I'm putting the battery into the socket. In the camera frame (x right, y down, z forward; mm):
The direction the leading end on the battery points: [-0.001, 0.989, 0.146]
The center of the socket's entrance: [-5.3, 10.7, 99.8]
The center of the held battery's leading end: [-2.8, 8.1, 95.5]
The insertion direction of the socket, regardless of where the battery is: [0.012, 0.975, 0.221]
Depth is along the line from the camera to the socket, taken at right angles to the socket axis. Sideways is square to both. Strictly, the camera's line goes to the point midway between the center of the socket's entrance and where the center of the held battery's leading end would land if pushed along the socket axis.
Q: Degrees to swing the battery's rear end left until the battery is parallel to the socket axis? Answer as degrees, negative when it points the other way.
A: 1
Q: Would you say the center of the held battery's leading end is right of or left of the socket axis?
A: right
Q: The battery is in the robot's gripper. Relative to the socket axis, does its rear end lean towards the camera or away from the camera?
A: away
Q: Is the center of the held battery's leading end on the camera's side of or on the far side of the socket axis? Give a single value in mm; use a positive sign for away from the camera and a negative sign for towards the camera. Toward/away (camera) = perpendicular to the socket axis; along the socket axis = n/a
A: -3.7
